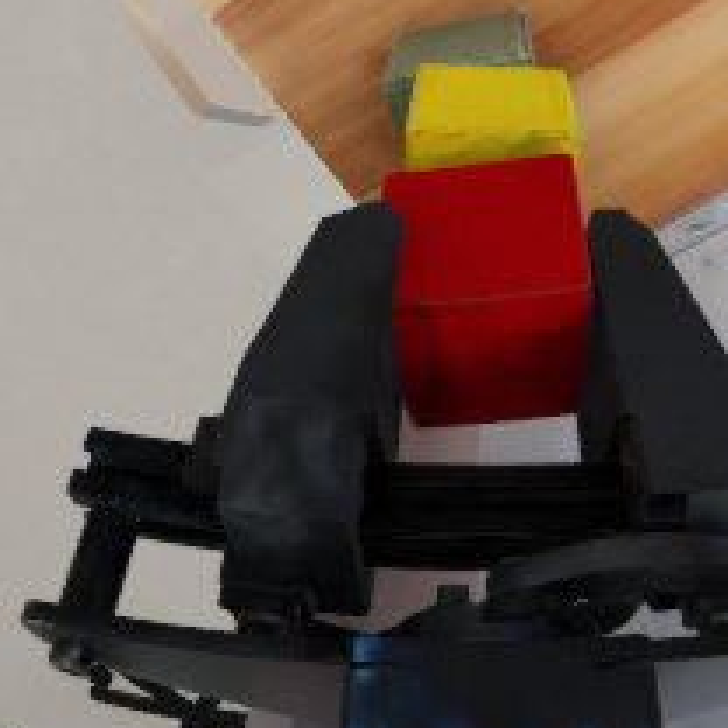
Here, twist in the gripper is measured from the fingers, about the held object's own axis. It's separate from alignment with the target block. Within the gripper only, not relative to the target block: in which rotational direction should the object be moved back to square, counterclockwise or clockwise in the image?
Clockwise
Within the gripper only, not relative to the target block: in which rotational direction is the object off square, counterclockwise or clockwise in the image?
Counterclockwise
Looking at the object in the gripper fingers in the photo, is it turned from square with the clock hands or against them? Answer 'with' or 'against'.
against
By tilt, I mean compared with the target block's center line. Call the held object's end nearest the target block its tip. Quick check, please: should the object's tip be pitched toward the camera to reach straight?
No
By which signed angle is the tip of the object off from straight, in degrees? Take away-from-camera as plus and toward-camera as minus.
-8°
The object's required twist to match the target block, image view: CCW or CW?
CW
